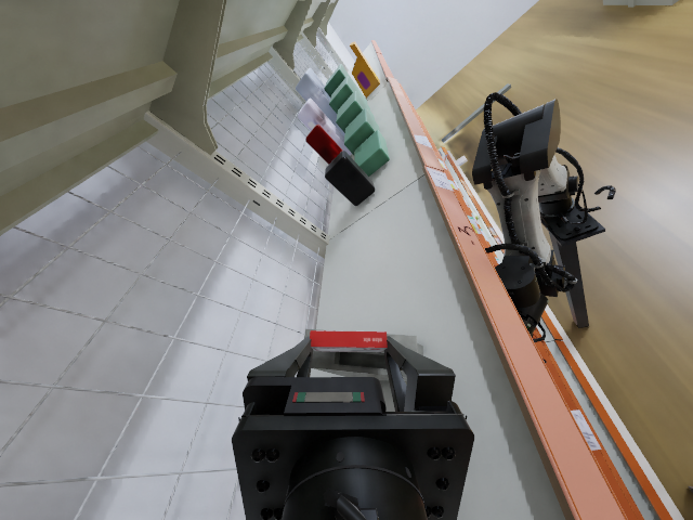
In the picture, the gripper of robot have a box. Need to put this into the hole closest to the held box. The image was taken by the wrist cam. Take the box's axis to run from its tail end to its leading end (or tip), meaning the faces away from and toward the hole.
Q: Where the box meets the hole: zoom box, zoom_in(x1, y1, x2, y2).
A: zoom_in(280, 250, 450, 420)
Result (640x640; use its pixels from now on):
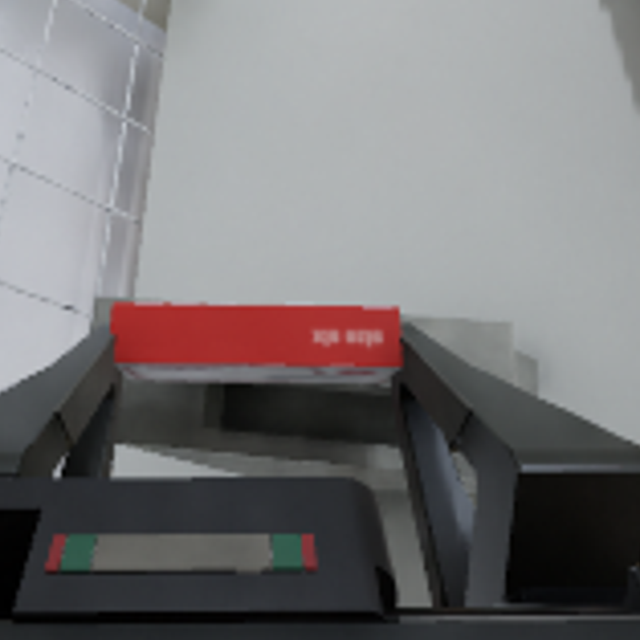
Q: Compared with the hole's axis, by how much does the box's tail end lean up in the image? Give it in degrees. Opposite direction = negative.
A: -1
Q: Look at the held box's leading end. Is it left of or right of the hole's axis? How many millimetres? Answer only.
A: left, 17.6 mm
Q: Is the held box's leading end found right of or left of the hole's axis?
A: left
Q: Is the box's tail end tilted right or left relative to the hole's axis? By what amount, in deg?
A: right, 11°
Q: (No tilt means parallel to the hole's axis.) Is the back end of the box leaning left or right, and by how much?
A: Right, 11°
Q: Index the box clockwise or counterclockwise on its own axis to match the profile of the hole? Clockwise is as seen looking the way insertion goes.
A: clockwise
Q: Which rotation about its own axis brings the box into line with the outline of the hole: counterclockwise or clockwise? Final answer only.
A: clockwise
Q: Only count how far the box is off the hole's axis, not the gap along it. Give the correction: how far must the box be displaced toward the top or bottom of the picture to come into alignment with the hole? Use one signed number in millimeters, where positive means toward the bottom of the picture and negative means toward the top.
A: +13.0 mm
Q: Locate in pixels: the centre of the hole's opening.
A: [327, 410]
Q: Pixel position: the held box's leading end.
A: [255, 355]
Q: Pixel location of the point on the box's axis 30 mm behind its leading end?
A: [255, 338]
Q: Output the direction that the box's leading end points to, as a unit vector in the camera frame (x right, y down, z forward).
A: [0.01, 0.48, 0.88]
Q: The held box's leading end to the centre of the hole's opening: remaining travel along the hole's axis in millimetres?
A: Unclear when looking along the axis: roughly 0 to 14 mm. A look from the side would help.
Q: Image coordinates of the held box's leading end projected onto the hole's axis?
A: [324, 408]
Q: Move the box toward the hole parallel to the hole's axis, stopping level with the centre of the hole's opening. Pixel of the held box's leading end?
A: [260, 359]
